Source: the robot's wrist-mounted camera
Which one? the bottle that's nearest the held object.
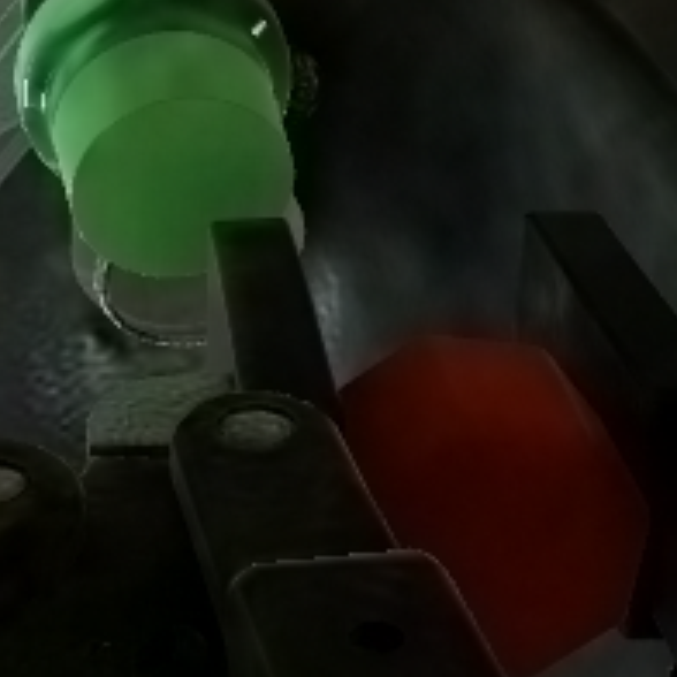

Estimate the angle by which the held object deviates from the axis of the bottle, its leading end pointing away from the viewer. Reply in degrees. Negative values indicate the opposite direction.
15
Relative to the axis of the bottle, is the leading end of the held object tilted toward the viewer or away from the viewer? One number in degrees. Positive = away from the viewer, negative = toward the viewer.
15
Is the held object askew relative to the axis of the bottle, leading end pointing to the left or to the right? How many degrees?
right, 1°
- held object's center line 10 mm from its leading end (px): [484, 536]
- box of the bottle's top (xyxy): [68, 95, 295, 279]
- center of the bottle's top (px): [182, 190]
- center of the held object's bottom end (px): [455, 465]
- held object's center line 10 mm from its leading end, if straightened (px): [493, 560]
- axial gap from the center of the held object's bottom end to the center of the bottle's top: 37.3 mm
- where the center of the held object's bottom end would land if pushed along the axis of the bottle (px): [345, 188]
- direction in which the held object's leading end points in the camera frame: [-0.01, -0.39, 0.92]
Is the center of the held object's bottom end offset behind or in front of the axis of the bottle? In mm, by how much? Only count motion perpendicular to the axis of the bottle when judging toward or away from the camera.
behind, 6.1 mm
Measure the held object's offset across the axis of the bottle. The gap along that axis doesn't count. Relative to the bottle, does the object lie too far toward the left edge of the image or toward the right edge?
It lies too far toward the right edge.
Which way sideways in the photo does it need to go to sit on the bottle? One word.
left
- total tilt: 15°
